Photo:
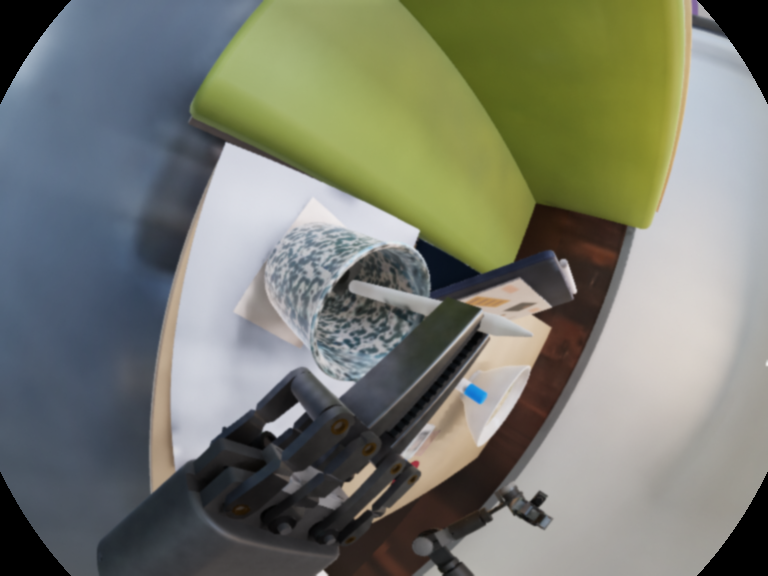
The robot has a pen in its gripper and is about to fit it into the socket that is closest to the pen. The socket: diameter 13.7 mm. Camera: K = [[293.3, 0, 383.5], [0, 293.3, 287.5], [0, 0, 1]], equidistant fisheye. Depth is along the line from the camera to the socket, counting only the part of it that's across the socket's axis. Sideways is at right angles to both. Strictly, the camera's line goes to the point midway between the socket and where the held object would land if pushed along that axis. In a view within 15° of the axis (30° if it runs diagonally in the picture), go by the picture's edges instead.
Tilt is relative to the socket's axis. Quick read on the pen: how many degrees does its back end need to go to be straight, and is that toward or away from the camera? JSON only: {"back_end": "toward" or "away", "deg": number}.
{"back_end": "away", "deg": 9}
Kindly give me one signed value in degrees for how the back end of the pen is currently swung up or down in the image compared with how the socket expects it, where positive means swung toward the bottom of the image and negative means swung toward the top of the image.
-9°
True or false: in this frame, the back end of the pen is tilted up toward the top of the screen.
True
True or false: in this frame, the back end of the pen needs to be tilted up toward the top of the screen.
False
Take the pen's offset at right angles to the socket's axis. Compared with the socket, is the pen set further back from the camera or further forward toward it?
Further back
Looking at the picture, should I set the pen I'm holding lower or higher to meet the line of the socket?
higher
